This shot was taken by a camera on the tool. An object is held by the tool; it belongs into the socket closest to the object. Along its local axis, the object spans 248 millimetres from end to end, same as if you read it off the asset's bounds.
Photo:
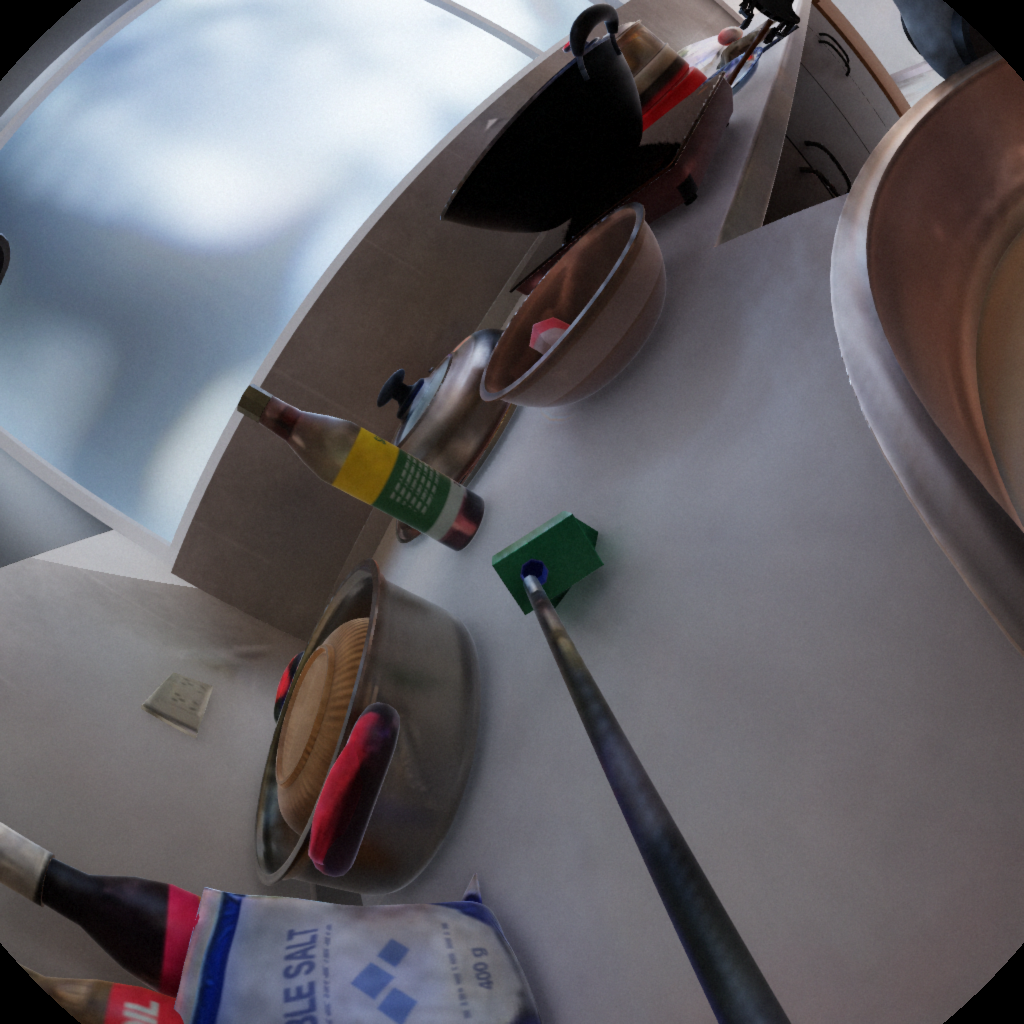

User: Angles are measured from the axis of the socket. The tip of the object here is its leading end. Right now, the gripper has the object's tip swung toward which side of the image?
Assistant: Left
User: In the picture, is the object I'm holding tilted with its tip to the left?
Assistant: Yes
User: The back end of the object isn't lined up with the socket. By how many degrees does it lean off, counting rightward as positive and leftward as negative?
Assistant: +2°
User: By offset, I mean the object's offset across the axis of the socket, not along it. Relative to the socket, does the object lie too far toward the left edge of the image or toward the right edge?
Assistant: It lies too far toward the left edge.
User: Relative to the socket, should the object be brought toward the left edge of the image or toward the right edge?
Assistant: It should be brought toward the right edge.
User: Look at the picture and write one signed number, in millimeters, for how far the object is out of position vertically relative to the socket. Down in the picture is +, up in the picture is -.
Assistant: +3.2 mm
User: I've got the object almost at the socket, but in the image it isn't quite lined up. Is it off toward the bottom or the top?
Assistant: bottom
